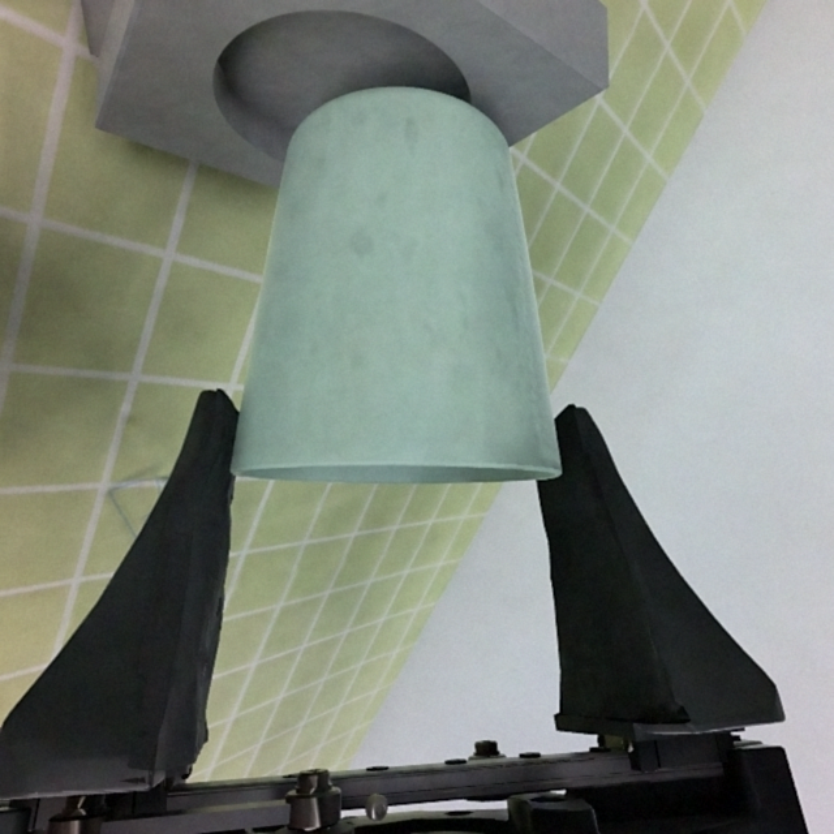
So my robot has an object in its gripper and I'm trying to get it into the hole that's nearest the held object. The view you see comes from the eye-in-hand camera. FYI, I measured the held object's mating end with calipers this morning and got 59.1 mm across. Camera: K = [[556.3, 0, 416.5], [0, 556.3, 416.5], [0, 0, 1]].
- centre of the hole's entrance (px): (345, 112)
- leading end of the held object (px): (399, 159)
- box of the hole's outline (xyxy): [212, 10, 471, 177]
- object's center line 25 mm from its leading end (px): (399, 249)
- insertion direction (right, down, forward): [0.01, -1.00, 0.09]
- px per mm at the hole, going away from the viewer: 2.6
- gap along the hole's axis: 0.007 m
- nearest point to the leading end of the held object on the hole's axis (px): (345, 138)
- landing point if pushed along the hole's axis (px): (399, 135)
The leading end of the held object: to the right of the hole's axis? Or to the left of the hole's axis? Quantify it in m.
0.014 m right
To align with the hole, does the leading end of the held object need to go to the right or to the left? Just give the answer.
left
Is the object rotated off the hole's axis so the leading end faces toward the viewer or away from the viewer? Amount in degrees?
4° away
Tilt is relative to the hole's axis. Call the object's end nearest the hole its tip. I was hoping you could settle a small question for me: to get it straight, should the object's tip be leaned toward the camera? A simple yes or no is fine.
Yes
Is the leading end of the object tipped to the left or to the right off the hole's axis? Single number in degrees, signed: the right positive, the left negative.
0
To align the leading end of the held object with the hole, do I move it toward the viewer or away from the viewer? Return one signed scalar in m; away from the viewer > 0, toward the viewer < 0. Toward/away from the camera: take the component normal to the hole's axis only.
-0.008
